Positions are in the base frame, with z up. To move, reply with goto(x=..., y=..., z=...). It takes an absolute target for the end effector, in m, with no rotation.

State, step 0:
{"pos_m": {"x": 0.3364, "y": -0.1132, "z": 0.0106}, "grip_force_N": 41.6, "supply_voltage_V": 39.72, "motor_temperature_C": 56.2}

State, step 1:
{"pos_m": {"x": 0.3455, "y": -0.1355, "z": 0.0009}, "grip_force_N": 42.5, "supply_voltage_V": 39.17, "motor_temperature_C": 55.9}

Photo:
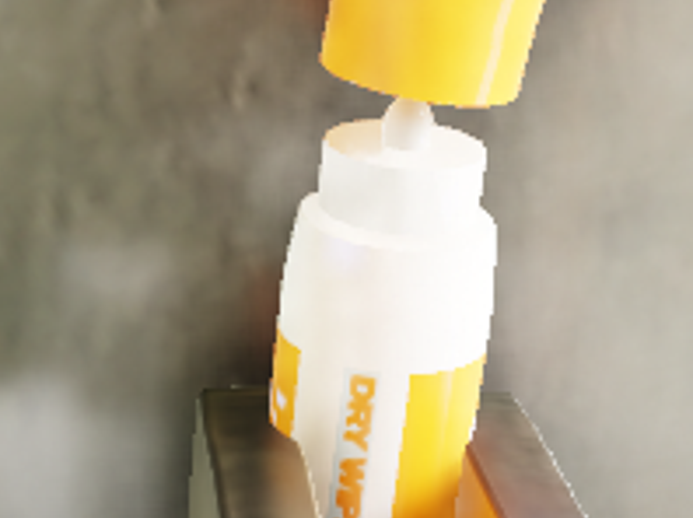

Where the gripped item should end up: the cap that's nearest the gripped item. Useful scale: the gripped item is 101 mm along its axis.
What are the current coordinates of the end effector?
{"x": 0.3455, "y": -0.1355, "z": 0.0009}
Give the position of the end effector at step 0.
{"x": 0.3364, "y": -0.1132, "z": 0.0106}
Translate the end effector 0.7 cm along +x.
goto(x=0.3525, y=-0.1355, z=0.0009)
